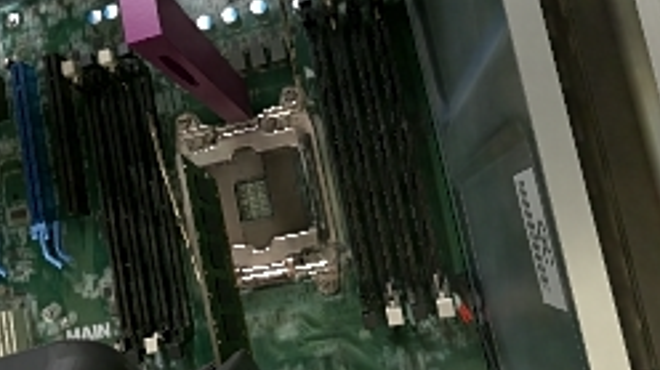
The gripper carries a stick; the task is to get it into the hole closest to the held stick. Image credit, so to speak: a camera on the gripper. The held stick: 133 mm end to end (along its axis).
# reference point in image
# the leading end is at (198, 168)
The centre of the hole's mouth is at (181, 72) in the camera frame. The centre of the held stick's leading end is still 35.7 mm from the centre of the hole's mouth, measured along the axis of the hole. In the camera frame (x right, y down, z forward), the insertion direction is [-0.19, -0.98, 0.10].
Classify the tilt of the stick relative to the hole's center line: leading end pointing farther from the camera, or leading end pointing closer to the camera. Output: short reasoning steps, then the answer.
If it were straight, the stick would be seen about 78° from end-on
It's seen about 68° from end-on
Its tail end leans 78 - 68 = 10° closer to the camera, so its leading end points farther from the camera
Answer: Farther

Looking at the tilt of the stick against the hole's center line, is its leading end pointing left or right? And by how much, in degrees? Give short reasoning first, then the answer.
Leading end at (198, 168)
50 mm back along its center line: (228, 319)
If it were straight, that would be at (225, 319)
The difference has a component of 3.1 px right
At about 3.24 px/mm, that's 3.1 / 3.24 = 1.0 mm
Its tail end leans asin(1.0 / 50) = 1° that way, so its leading end points left
Answer: 1 degree left
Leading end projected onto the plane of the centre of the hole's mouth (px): (179, 65)
